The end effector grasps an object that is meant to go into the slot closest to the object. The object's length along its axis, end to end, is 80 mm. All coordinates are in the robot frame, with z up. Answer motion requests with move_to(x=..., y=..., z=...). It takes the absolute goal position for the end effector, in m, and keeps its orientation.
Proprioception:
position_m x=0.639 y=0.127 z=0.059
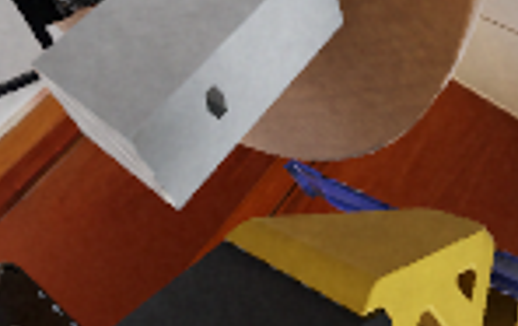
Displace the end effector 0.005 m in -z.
move_to(x=0.639, y=0.127, z=0.054)
